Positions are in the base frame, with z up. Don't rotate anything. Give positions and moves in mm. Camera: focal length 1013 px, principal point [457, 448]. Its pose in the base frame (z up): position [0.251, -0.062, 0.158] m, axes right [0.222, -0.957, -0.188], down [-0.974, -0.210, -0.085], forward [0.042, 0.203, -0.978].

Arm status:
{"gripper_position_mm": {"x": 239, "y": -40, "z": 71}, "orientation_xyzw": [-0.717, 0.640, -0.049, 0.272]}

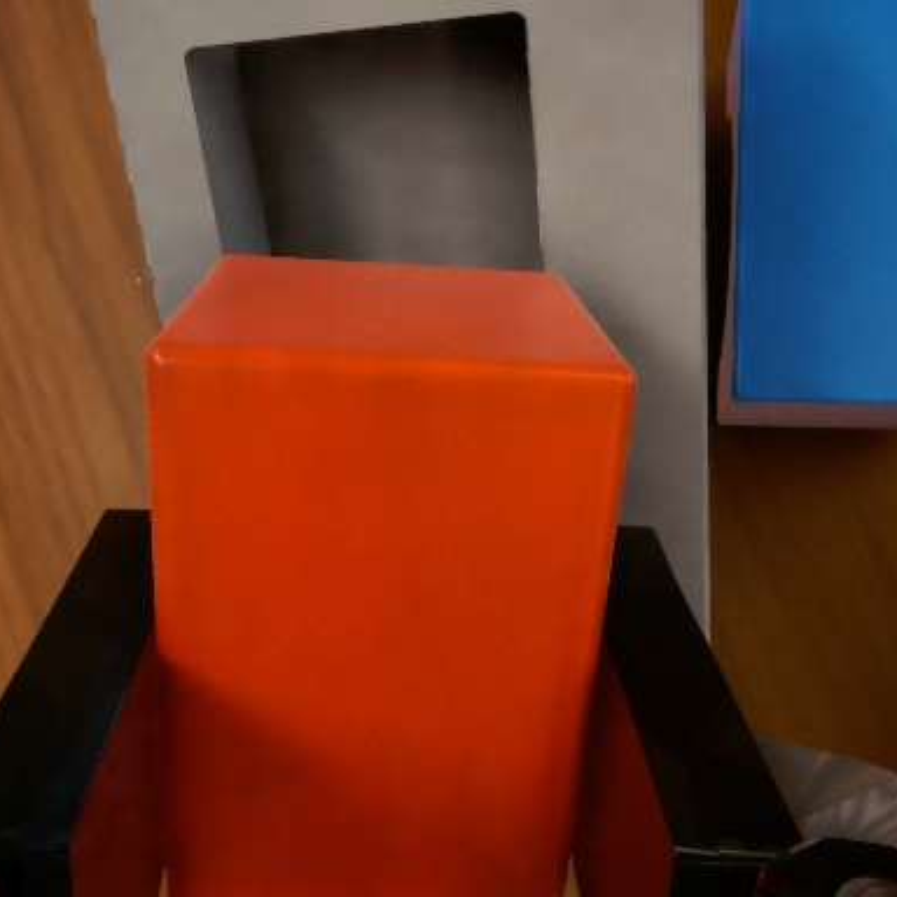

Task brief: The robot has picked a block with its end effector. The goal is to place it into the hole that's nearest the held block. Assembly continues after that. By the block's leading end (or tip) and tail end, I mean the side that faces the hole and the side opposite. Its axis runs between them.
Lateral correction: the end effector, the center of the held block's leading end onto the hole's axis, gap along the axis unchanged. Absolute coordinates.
{"x": 255, "y": -39, "z": 79}

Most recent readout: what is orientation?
[-0.717, 0.640, -0.049, 0.272]

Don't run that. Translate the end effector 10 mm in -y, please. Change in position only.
{"x": 0, "y": -10, "z": 0}
